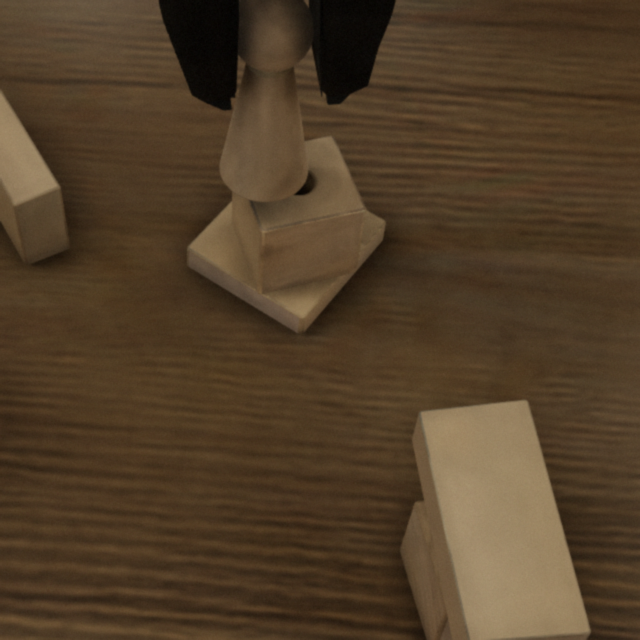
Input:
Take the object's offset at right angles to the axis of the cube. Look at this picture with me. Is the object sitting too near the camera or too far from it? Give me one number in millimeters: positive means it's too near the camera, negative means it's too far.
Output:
+4 mm

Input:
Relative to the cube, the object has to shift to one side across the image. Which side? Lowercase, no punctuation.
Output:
right
